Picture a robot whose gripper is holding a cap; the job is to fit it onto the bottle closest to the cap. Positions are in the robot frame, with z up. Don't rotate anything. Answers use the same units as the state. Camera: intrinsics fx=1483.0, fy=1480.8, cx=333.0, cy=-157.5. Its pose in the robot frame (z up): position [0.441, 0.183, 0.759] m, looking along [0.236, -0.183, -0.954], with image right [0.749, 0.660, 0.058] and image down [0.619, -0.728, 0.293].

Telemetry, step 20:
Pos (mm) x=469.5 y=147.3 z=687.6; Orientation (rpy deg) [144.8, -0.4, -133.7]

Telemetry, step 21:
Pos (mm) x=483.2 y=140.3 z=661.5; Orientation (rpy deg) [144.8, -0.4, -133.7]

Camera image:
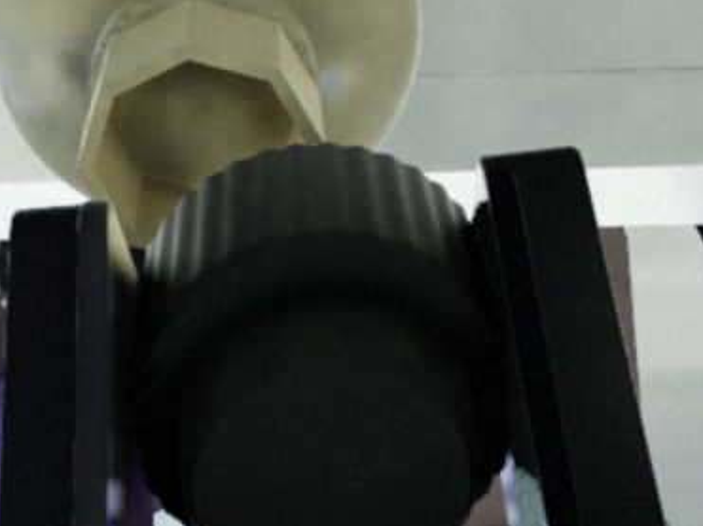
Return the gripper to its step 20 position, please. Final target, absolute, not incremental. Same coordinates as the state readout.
x=469.5 y=147.3 z=687.6
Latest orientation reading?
[144.8, -0.4, -133.7]
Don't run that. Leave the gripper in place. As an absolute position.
x=483.2 y=140.3 z=661.5
